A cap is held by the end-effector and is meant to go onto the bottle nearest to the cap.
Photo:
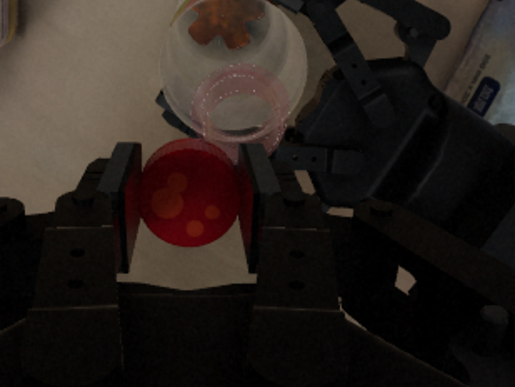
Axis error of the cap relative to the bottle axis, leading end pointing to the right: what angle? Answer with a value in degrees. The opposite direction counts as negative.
-2.2

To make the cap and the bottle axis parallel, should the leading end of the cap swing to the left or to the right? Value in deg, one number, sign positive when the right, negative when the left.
2.2

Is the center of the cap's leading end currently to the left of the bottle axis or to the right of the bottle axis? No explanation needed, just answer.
Left

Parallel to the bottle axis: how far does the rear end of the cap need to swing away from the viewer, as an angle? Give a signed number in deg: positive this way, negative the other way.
10.6

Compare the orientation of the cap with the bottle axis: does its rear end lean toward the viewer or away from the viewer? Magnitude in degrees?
10.6 degrees toward

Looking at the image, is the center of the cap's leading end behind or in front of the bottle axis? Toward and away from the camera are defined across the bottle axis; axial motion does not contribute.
Behind

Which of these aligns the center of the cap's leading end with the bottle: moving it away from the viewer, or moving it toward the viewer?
Toward
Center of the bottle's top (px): [243, 128]
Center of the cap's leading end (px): [189, 185]
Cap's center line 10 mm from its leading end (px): [189, 194]
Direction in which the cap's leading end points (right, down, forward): [-0.05, -0.09, 0.99]
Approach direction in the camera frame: [-0.03, -0.28, 0.96]
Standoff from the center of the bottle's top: 6.5 mm
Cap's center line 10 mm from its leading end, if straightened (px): [188, 200]
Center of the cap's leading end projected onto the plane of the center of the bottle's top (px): [189, 175]
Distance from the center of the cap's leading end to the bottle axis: 22.8 mm
